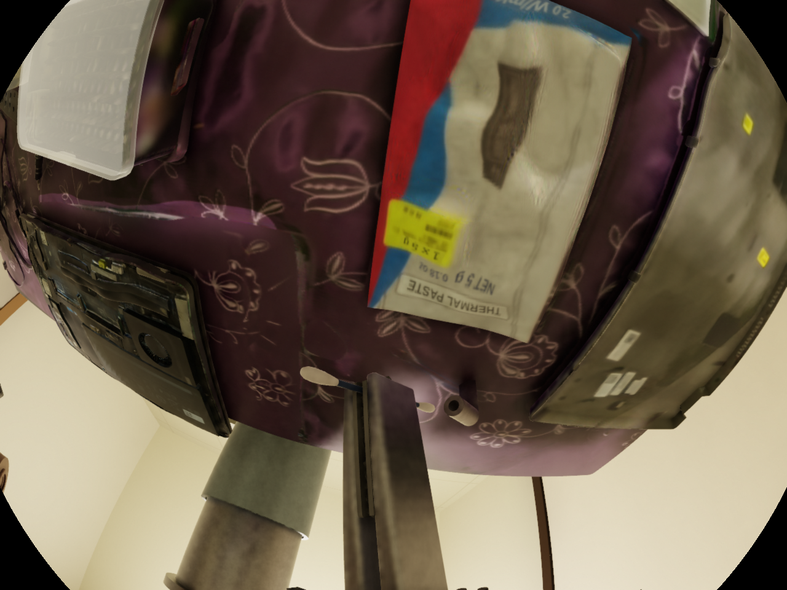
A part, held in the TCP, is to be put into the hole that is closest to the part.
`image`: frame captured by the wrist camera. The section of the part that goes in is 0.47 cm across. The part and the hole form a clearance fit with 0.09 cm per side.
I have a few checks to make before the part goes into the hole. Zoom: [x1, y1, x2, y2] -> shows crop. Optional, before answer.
[390, 380, 490, 480]
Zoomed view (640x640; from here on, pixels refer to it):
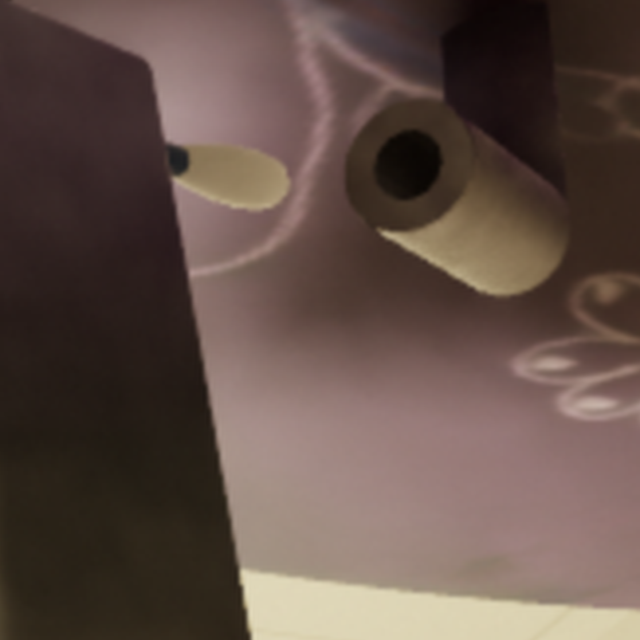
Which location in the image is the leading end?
(278, 186)
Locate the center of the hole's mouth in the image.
(407, 165)
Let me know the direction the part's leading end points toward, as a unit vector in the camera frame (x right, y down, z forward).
[0.59, 0.42, 0.69]
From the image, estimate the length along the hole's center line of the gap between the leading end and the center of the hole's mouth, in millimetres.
16.6 mm
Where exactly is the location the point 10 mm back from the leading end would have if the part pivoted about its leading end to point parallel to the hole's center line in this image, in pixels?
(217, 149)
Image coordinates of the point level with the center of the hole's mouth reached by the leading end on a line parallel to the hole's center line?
(365, 237)
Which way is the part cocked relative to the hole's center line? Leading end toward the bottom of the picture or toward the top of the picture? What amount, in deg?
up, 8°
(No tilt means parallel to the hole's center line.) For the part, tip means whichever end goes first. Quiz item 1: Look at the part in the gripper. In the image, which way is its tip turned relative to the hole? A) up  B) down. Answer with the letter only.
A
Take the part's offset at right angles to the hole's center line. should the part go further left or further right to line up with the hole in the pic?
further right
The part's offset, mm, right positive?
-4.5 mm
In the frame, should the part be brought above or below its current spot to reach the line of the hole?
Above
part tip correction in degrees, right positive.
-3
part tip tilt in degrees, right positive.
3
